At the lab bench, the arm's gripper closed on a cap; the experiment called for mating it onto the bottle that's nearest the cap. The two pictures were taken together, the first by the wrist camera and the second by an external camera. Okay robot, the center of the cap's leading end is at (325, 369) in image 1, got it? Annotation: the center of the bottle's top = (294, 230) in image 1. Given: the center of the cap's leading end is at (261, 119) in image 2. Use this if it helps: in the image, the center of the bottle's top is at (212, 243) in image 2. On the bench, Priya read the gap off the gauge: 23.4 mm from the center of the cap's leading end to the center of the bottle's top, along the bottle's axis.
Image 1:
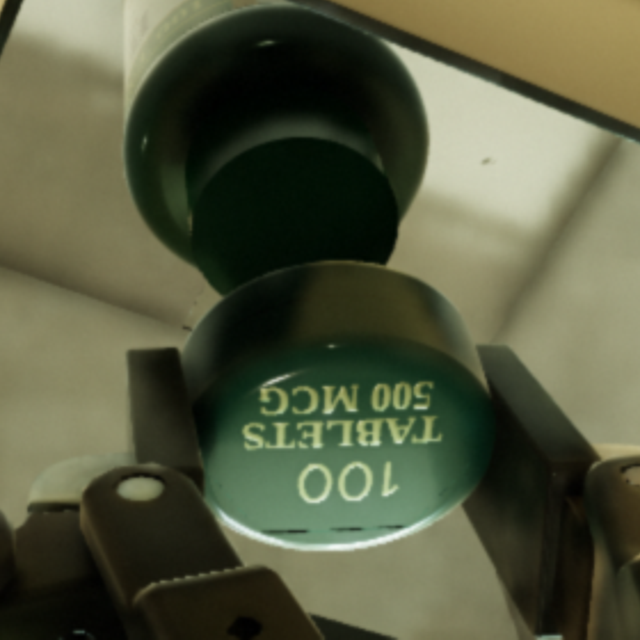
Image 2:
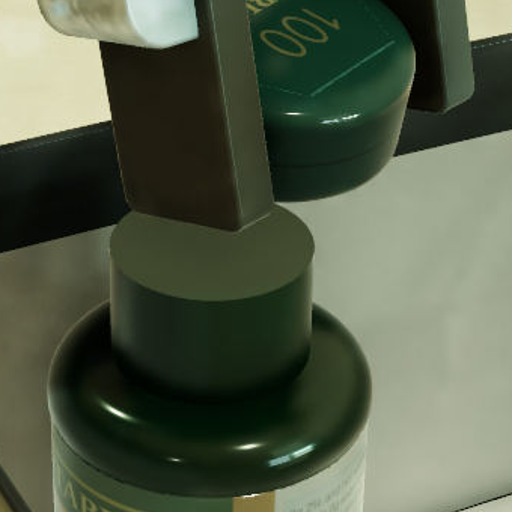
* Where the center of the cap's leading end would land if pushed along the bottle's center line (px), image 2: (257, 257)
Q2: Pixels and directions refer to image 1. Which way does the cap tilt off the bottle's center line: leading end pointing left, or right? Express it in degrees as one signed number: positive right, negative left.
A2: 3
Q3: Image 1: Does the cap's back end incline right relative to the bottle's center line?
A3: No
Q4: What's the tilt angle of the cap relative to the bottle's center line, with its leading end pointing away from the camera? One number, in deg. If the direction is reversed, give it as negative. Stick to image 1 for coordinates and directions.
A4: -9
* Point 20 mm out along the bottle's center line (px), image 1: (312, 307)
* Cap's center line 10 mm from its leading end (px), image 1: (334, 426)
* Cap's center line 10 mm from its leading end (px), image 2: (271, 62)
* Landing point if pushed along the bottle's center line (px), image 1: (302, 274)
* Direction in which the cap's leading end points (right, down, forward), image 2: [-0.15, 0.75, 0.64]
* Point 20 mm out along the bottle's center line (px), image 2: (213, 127)
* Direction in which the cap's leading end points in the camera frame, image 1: [-0.02, -0.61, 0.79]
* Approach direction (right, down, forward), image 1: [-0.04, -0.47, 0.88]
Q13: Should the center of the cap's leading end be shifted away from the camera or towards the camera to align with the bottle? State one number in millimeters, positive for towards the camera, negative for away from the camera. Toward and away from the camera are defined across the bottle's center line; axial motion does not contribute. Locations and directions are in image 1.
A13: 7.8
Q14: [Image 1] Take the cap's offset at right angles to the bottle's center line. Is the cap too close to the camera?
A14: No.
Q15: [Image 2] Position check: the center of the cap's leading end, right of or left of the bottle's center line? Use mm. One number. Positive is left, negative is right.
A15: -6.9
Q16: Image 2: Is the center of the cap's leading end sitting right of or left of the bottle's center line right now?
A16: Right
